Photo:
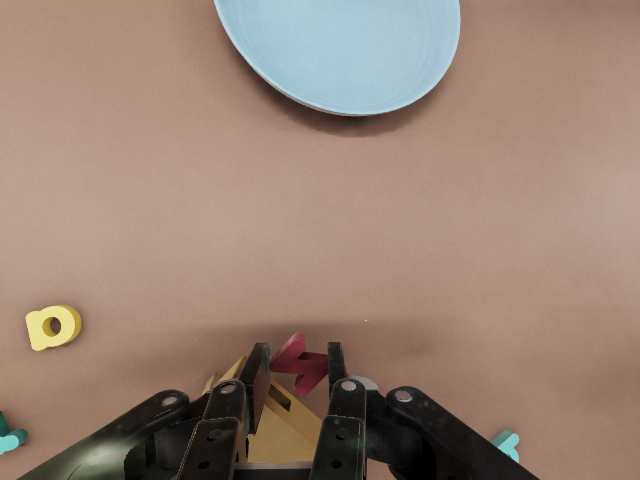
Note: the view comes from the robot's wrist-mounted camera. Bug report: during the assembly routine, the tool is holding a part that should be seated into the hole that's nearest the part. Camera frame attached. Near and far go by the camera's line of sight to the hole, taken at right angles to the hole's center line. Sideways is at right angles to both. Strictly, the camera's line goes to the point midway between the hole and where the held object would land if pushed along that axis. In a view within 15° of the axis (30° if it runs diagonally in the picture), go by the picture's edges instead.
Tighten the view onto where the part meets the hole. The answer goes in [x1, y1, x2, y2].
[200, 330, 350, 480]
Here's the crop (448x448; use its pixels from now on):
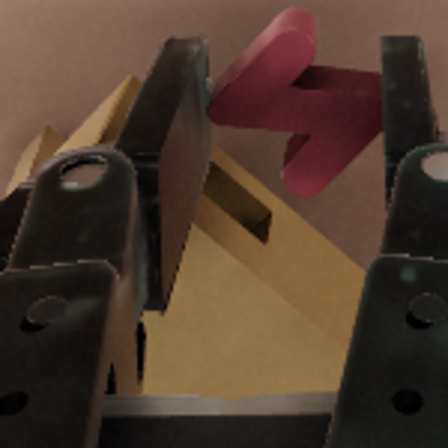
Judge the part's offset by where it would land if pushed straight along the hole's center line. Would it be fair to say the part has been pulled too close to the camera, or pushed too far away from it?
pulled
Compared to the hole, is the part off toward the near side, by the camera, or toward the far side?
Toward the near side, 9.5 mm.
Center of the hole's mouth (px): (218, 185)
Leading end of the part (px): (255, 147)
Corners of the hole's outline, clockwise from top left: (171, 126), (272, 211), (266, 246), (159, 157)
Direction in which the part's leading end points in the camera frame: [-0.67, 0.73, 0.12]
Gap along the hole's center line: 15.6 mm
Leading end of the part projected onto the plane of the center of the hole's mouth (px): (195, 207)
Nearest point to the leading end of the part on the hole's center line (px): (275, 127)
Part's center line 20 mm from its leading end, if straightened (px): (335, 66)
